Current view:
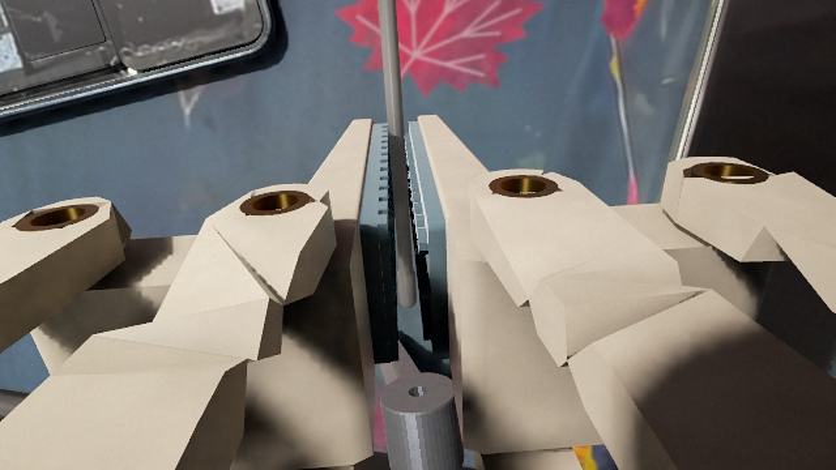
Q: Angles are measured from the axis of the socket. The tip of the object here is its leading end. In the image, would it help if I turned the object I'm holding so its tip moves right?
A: Yes

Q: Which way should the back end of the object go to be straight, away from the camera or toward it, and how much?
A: Away from the camera, 15 degrees.

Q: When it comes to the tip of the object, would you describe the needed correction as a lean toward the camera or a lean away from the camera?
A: Toward
